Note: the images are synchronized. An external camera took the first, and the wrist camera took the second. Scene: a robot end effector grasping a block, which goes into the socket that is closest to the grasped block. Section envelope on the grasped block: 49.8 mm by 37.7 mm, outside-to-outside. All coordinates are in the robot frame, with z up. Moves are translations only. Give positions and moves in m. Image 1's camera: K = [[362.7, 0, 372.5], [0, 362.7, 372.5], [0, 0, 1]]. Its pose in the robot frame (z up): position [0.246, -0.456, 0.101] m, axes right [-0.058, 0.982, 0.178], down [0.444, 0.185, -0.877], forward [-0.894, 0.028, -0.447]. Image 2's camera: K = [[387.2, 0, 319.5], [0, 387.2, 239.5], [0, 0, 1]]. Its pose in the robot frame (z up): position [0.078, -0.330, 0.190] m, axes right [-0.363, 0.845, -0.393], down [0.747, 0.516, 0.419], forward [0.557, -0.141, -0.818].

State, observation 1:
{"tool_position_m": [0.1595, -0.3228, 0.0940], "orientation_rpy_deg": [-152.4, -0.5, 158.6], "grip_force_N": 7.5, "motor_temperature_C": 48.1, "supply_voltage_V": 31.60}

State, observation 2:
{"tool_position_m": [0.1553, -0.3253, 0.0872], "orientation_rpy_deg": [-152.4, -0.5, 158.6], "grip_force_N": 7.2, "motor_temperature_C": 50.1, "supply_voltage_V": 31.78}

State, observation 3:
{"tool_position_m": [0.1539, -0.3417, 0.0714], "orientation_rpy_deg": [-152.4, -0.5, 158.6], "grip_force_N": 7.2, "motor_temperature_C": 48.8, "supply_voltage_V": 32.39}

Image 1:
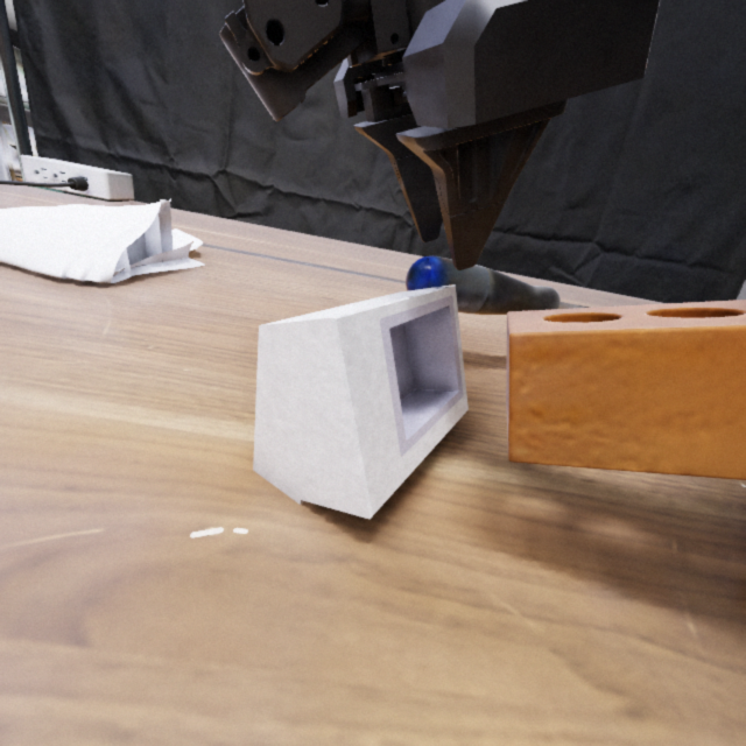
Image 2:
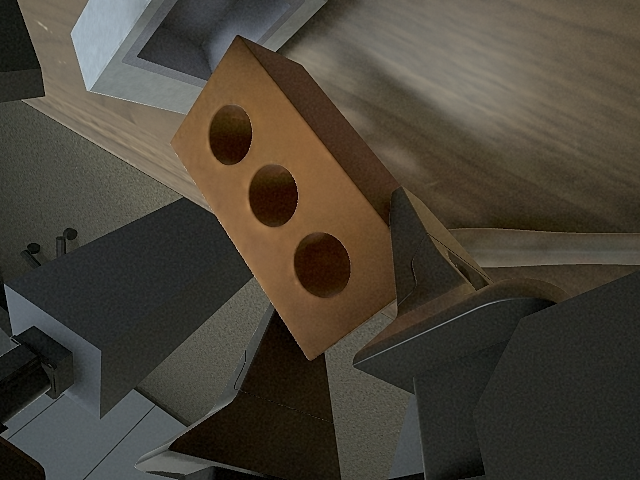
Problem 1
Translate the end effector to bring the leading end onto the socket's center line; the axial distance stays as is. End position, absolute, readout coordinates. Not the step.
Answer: [0.1497, -0.3406, 0.0740]

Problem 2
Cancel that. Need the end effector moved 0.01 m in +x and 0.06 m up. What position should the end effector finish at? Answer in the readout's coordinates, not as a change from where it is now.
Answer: [0.1639, -0.3417, 0.1314]
